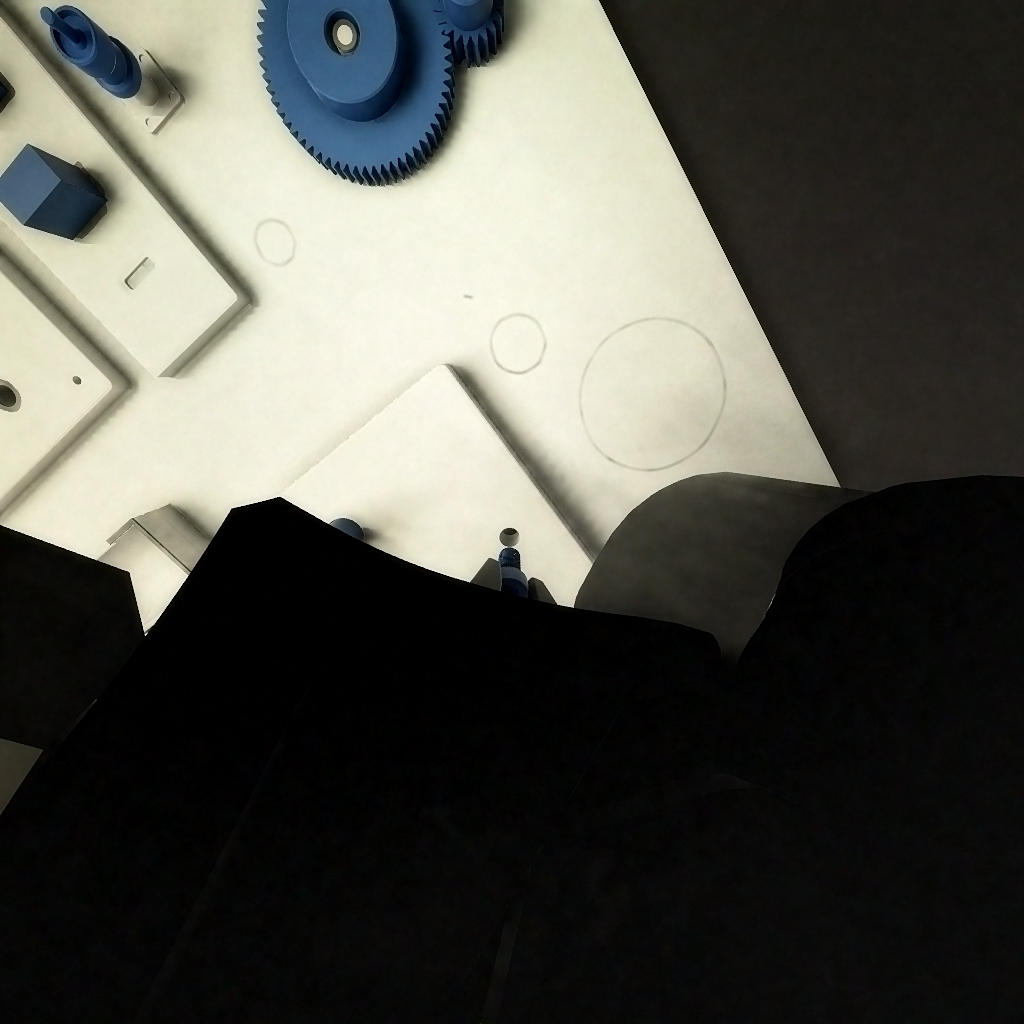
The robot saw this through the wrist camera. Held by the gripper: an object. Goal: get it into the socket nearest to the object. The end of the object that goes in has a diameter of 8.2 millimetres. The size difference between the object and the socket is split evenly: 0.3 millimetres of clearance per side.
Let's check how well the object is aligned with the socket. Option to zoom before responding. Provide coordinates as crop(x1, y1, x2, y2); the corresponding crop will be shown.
crop(410, 480, 550, 620)
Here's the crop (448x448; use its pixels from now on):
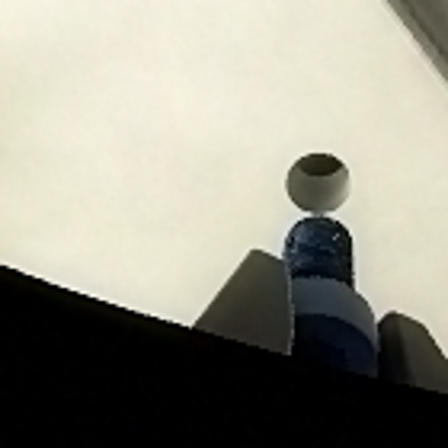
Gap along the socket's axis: 27.3 mm
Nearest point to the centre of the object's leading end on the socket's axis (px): (318, 270)
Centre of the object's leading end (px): (318, 244)
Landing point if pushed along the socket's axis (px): (319, 161)
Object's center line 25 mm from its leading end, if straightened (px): (317, 348)
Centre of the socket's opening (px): (319, 184)
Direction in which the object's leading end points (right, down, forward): [0.01, -0.34, 0.94]
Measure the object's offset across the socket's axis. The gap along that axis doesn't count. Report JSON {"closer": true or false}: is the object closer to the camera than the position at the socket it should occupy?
{"closer": true}
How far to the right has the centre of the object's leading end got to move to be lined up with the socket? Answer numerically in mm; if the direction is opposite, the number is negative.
0.0
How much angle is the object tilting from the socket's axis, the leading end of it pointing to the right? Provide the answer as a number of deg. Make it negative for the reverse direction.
0
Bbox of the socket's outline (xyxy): [286, 153, 350, 213]
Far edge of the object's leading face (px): (318, 275)
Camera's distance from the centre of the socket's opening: 18.4 cm
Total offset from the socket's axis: 3.4 mm
